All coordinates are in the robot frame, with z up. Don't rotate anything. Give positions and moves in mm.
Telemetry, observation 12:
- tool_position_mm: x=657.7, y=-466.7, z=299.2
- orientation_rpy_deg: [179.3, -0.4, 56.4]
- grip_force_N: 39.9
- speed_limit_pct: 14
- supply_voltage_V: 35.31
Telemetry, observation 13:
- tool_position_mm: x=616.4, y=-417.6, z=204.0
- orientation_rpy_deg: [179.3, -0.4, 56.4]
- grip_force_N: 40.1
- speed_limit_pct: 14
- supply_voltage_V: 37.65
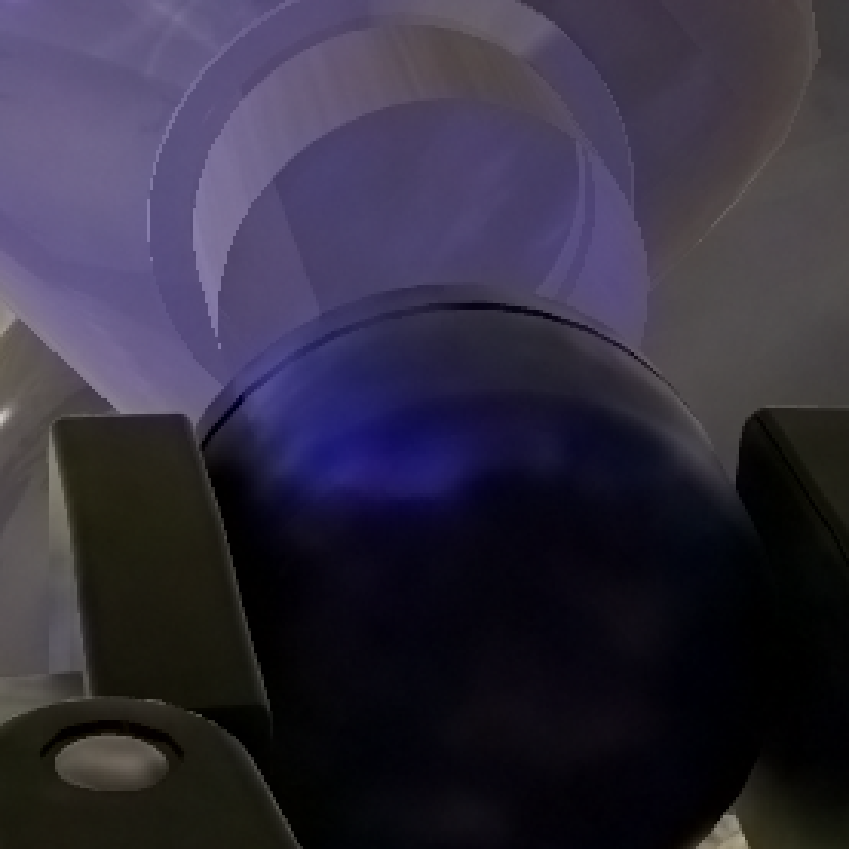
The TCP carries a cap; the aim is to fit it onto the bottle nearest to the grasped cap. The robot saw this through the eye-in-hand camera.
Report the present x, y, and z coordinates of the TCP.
x=616.4, y=-417.6, z=204.0
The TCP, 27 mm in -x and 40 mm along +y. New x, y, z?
x=589.4, y=-377.6, z=204.0
